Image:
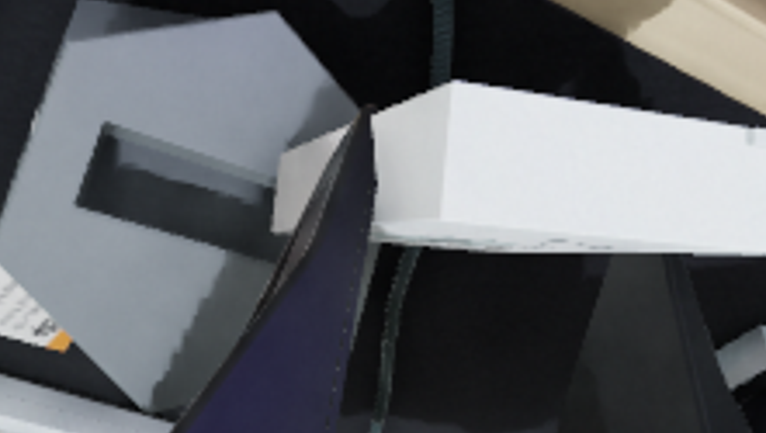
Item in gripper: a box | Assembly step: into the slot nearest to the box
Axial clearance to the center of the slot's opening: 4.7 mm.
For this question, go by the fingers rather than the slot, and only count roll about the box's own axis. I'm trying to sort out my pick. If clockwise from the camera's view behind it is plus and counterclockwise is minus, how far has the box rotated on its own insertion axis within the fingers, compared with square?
-12°
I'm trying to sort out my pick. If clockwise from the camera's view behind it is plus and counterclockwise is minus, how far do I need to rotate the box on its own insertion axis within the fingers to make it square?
12°
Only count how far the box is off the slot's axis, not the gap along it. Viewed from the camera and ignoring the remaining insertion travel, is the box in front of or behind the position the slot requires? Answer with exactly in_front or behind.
behind
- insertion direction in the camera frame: [-0.42, 0.10, 0.90]
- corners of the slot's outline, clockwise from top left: (103, 120), (343, 200), (320, 278), (73, 205)
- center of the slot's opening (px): (216, 202)
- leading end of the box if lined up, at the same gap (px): (222, 202)
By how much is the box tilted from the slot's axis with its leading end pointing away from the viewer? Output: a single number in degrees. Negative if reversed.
+4
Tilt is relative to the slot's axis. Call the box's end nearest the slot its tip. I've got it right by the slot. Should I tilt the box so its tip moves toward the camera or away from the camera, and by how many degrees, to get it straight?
Tip toward the camera, 4°
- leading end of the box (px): (391, 205)
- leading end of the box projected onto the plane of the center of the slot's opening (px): (382, 206)
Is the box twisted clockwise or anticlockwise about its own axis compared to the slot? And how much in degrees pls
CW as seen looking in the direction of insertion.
11° anticlockwise
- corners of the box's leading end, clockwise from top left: (279, 153), (501, 181), (496, 253), (271, 232)
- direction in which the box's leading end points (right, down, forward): [-0.35, 0.11, 0.93]
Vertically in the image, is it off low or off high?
Low
